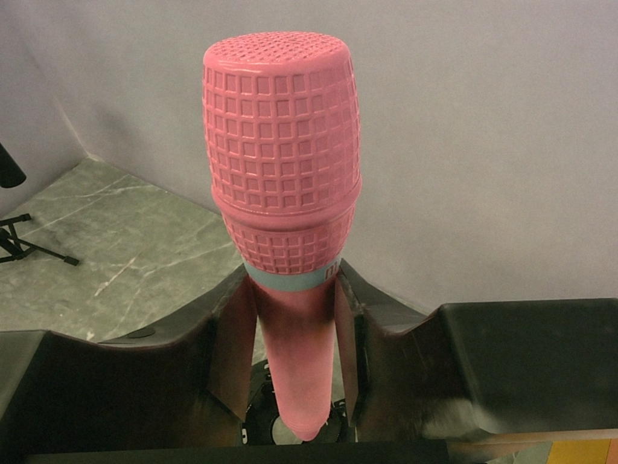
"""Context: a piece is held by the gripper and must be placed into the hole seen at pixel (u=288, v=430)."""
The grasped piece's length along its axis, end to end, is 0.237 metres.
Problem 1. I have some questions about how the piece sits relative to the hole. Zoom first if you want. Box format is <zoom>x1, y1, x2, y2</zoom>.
<zoom>230, 314, 380, 464</zoom>
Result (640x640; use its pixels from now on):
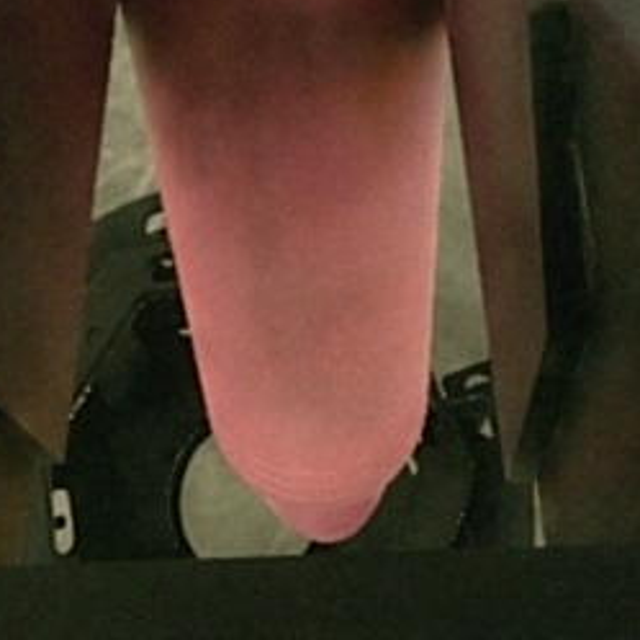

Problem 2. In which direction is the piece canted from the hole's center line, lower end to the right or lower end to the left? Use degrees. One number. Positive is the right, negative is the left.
1

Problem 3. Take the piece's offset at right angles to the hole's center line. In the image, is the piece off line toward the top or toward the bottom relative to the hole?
Toward the bottom

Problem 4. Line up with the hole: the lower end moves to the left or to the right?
left

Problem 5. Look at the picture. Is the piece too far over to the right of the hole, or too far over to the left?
right

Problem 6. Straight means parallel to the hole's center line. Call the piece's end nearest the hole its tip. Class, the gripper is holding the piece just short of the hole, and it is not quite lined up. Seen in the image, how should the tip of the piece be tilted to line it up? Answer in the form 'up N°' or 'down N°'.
up 13°

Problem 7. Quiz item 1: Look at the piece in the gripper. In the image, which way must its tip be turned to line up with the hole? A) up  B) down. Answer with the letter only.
A

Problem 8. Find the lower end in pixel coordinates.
(325, 487)

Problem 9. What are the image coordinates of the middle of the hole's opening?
(247, 496)

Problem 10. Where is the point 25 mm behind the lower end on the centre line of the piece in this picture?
(320, 423)

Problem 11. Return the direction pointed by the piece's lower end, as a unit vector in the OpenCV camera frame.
[0.02, 0.76, 0.64]

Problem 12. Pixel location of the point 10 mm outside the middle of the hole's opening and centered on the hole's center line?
(245, 489)

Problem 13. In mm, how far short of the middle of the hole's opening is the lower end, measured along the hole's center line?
Unclear when looking along the axis: about 24 to 57 mm. A look from the side would help.

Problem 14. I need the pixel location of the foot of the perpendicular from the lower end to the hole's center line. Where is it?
(230, 454)

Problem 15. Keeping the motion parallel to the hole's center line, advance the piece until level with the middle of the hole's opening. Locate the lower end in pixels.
(328, 525)
